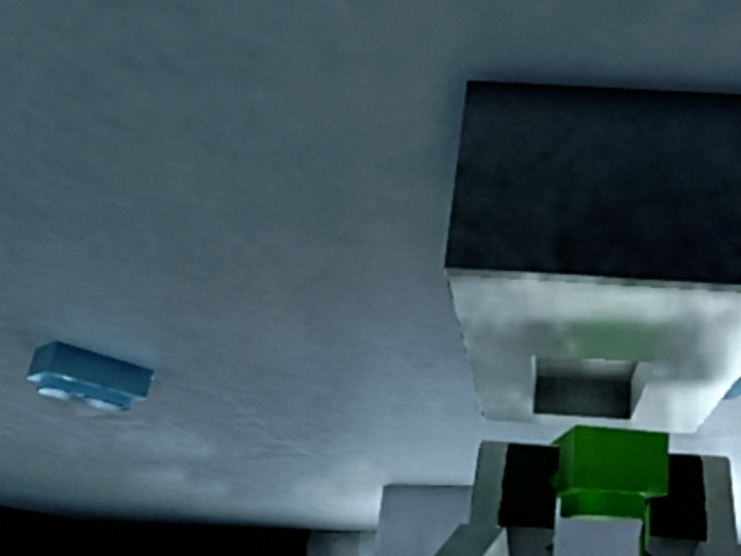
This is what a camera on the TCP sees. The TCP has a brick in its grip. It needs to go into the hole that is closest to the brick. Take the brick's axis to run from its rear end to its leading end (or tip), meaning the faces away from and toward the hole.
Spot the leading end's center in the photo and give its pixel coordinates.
[601, 439]

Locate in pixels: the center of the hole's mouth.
[586, 391]

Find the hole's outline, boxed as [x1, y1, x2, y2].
[531, 355, 656, 420]

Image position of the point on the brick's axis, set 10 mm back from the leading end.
[599, 495]

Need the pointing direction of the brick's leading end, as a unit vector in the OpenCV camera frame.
[0.06, -0.96, 0.27]

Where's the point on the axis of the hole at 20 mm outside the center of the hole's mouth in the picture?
[582, 499]

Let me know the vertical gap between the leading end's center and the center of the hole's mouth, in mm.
8.8 mm

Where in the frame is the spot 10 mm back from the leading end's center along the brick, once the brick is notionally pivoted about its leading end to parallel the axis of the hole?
[599, 494]

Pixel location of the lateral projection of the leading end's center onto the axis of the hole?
[584, 437]

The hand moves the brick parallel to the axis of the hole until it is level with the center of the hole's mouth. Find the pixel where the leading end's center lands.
[603, 394]

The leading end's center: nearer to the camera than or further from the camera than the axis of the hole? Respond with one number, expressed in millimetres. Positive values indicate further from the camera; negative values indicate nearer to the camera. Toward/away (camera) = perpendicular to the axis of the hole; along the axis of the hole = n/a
1.5

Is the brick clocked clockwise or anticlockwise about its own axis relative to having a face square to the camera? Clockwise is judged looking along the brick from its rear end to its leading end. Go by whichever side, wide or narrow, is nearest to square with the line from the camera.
Clockwise

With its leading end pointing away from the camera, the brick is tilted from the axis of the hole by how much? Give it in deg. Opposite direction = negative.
-6

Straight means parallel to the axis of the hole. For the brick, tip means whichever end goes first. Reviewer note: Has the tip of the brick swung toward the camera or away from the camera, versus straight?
The tip has swung 6° toward the camera.

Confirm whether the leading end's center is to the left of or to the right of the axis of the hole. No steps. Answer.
Right

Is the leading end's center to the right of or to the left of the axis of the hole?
Right

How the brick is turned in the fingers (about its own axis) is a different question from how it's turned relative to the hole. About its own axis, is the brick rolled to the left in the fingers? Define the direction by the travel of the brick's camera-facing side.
No

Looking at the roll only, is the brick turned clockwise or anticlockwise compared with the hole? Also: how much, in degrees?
Clockwise, 9°

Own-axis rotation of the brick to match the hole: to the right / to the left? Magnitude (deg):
Left, 9°
